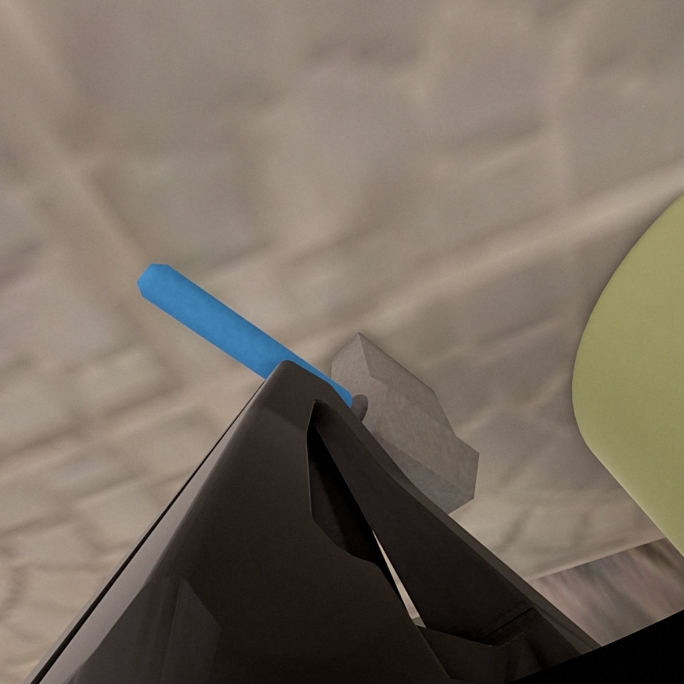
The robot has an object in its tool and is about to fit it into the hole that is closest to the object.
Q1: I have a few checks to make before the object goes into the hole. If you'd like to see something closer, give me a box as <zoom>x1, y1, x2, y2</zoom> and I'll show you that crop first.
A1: <zoom>210, 280, 430, 500</zoom>
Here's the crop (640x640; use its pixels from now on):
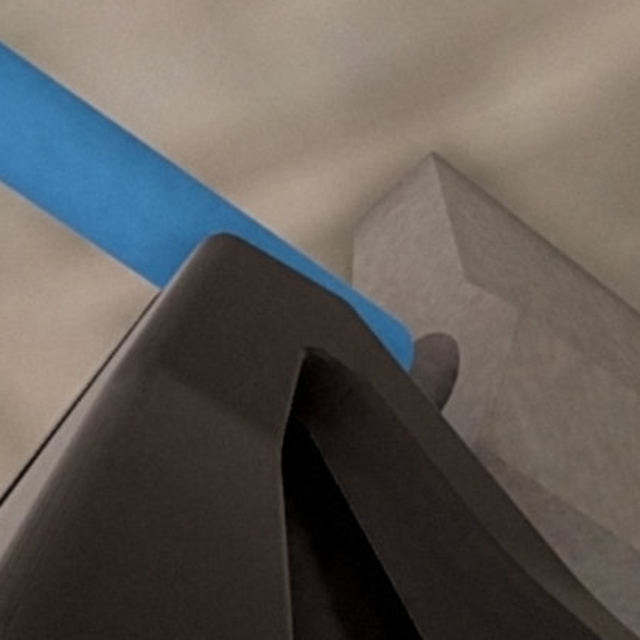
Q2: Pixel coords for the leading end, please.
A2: x=382, y=373
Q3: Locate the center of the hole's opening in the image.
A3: x=411, y=391
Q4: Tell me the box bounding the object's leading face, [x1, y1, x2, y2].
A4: [346, 328, 419, 421]
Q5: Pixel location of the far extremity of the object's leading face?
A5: x=361, y=360
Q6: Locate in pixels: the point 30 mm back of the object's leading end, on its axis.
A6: x=108, y=186
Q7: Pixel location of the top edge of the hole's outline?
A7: x=448, y=333
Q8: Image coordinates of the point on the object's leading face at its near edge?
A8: x=403, y=388
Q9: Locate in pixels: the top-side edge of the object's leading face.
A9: x=411, y=329
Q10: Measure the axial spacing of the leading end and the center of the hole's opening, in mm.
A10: 8 mm
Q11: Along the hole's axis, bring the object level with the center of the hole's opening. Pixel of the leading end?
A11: x=448, y=418
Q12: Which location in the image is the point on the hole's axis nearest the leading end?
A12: x=348, y=349
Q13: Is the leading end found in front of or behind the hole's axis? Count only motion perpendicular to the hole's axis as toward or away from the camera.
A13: In front
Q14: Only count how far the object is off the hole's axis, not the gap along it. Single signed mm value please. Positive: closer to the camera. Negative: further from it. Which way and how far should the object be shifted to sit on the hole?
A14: -8
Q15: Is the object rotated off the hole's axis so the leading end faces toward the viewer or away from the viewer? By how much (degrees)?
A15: 0°
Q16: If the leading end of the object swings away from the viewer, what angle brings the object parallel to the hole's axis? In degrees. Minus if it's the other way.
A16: 0
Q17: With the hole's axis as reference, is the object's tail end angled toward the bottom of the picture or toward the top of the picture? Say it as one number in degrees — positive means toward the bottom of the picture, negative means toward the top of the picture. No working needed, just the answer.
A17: -1
